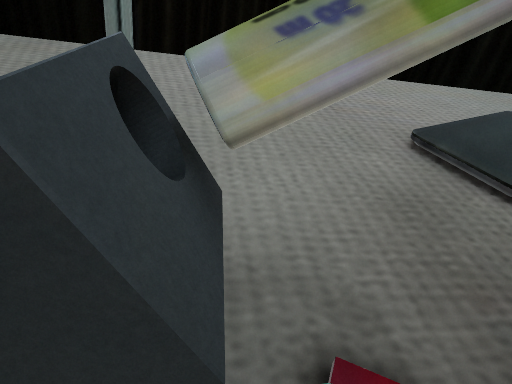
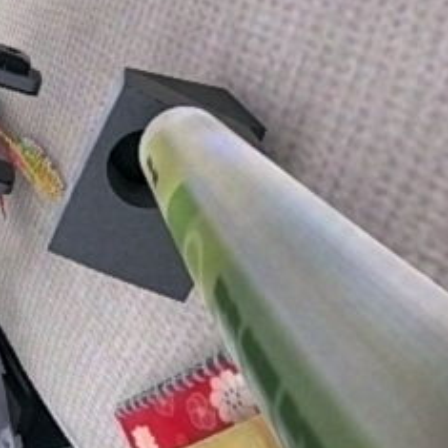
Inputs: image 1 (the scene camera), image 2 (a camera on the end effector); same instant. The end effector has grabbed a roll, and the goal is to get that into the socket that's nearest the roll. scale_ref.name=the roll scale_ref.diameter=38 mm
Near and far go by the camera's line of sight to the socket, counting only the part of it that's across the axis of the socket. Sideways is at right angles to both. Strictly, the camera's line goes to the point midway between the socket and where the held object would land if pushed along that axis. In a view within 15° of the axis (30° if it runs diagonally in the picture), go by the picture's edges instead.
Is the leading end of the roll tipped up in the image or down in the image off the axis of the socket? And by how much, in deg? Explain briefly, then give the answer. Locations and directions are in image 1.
Leading end at (207, 104)
50 mm back along its center line: (333, 44)
If it were straight, that would be at (335, 37)
The difference has a component of 5.7 px down in the image
At about 2.99 px/mm, that's 5.7 / 2.99 = 1.9 mm
Its back end leans asin(1.9 / 50) = 2° that way, so its leading end points up in the image
Answer: up, 2°
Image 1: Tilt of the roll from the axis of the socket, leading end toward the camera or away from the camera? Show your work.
If it were straight, the roll would be seen about 81° from end-on
It's seen about 87° from end-on
Its back end leans 87 - 81 = 6° away from the camera, so its leading end points toward the camera
Answer: toward
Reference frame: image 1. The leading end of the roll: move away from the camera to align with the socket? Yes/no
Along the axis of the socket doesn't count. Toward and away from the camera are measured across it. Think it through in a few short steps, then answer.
Image 1: leading end at (207, 104), socket at (152, 124)
Image 2: leading end at (183, 150), socket at (148, 169)
Let g be the gap along the axis, d the offset away from image 1's camera, and s the offset downward in image 1
s ≈ 2.2 mm
In image 1 it looks 20.7 mm out along the axis: 0.95 g + 0.31 d = 20.7
In image 2 it looks -6.7 mm out along the axis: 0.35 g - 0.68 d + 0.65 s = -6.7
Solving: g = 15.3 mm, d = 19.8 mm
Answer: no
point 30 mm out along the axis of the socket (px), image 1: (237, 80)
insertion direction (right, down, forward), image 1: [-0.90, 0.42, 0.14]
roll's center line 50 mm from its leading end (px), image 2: (213, 188)
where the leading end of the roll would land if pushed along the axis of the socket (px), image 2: (180, 139)
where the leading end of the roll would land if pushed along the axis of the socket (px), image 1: (170, 123)
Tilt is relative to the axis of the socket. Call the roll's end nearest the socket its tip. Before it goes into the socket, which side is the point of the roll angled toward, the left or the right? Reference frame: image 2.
It's angled toward the left.
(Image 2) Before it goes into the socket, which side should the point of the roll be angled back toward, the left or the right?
It should be angled back toward the right.
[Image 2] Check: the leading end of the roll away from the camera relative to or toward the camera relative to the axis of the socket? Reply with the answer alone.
toward
